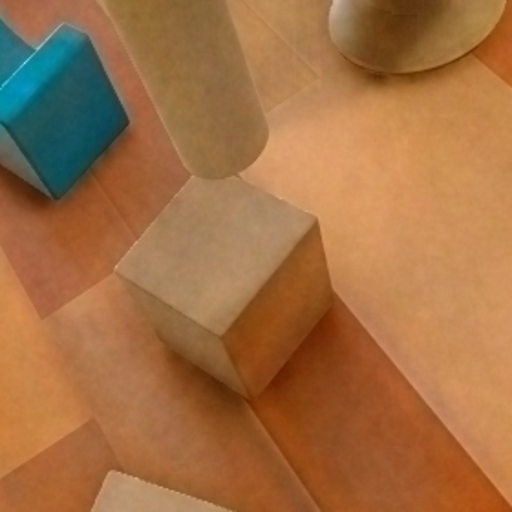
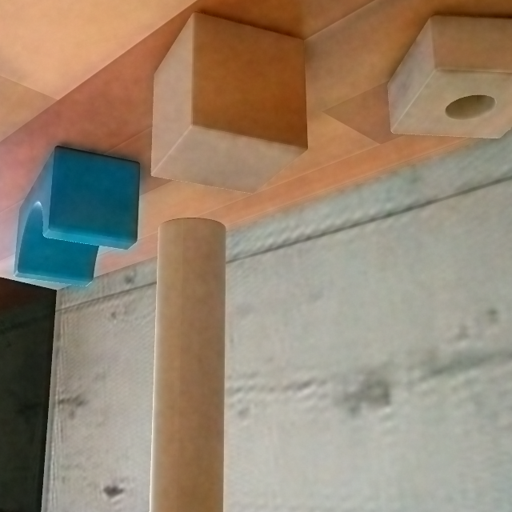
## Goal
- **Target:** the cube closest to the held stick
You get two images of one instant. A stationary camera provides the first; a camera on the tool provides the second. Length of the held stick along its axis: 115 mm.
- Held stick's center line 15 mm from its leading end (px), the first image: (194,73)
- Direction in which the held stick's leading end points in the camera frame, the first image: [0.36, 0.36, 0.86]
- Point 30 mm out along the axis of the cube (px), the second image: (225,283)
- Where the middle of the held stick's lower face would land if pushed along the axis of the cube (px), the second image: (193,154)
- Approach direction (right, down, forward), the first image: [0.29, 0.35, 0.89]
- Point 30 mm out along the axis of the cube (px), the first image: (162,129)
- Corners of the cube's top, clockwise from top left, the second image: (191,125), (310,149), (253,195), (149,176)
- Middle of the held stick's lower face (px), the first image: (225,143)
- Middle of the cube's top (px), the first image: (211,243)
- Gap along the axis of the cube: 1.82 cm
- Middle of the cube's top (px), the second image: (226,163)
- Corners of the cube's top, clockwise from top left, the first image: (204,158), (320,215), (220,338), (110,269)

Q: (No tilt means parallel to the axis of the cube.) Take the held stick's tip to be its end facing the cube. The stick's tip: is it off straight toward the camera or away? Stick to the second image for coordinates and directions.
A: Toward, by 5°.

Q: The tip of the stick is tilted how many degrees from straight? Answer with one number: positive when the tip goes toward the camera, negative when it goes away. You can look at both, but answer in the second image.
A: +5°
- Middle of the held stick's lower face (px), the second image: (192,226)
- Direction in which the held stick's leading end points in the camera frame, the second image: [0.02, -0.98, 0.21]
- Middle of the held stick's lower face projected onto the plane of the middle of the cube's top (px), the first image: (248,210)
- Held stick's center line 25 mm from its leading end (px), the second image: (191,335)

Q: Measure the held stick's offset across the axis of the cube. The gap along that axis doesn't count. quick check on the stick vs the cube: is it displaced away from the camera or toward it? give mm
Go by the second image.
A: toward the camera, 5.0 mm

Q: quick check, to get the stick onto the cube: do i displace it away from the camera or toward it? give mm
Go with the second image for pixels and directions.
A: away from the camera, 5.0 mm

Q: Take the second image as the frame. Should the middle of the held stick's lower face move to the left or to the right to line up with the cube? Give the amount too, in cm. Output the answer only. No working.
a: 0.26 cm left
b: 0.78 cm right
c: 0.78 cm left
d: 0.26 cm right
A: b
